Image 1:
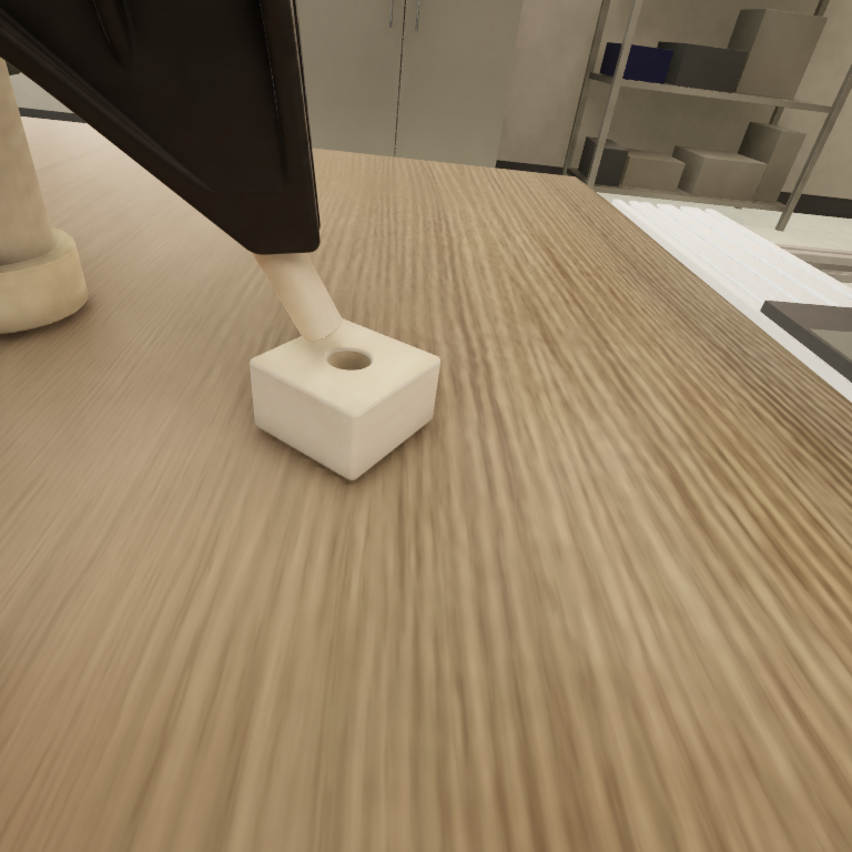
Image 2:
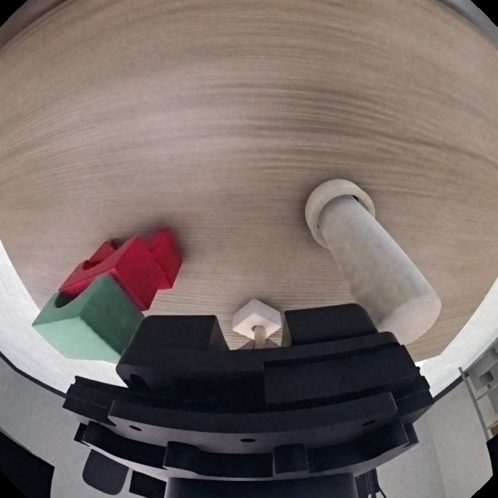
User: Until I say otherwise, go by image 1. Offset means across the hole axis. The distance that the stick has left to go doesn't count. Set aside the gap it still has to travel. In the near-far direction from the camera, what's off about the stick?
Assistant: It's too far from the camera.
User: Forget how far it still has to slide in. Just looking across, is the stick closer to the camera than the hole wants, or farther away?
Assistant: farther away
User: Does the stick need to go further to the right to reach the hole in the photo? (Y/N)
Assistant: Y
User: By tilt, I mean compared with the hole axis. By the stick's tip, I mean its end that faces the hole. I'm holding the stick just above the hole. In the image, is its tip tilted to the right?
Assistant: Yes
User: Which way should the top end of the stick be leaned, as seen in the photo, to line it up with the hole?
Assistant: Right
